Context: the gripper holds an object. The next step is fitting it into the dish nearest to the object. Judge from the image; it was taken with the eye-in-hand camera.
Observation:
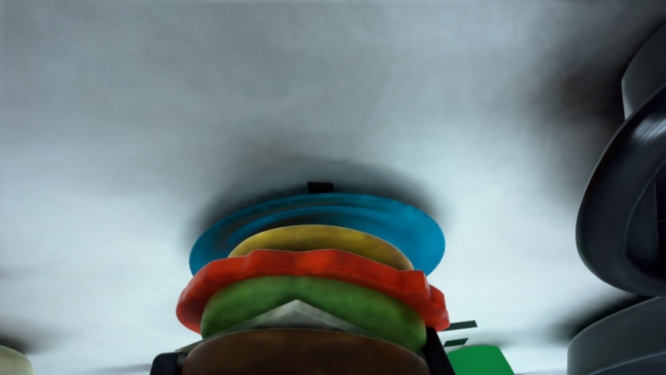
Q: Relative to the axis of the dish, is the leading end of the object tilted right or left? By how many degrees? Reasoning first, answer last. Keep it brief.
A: Leading end at [319, 269]
30 mm back along its center line: [314, 366]
If it were straight, that would be at [326, 367]
The difference has a component of 11.8 px left
At about 3.53 px/mm, that's 11.8 / 3.53 = 3.3 mm
Its back end leans asin(3.3 / 30) = 6° that way, so its leading end points right
Answer: Right, 6°
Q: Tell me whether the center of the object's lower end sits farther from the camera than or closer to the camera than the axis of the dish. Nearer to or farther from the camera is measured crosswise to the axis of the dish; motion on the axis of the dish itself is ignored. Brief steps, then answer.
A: Leading end at [319, 269], dish at [320, 268]
Gap along the axis ≈ 11.0 mm
Pushed straight in, it lands at [317, 240]
Its miss has a component of 28.6 px closer to the camera
Scale that way ≈ 1.23 px/mm
Offset = 28.6 / 1.23 = 23.3 mm
Answer: Closer
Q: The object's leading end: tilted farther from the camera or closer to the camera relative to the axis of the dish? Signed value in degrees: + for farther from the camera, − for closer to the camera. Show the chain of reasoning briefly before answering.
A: Leading end at [319, 269]
30 mm back along its center line: [314, 366]
If it were straight, that would be at [326, 367]
The difference has a component of 0.4 px closer to the camera
At about 0.8 px/mm, that's 0.4 / 0.8 = 0.5 mm
Its back end leans asin(0.5 / 30) = 1° that way, so its leading end points farther from the camera
Answer: +1
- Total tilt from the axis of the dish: 6°
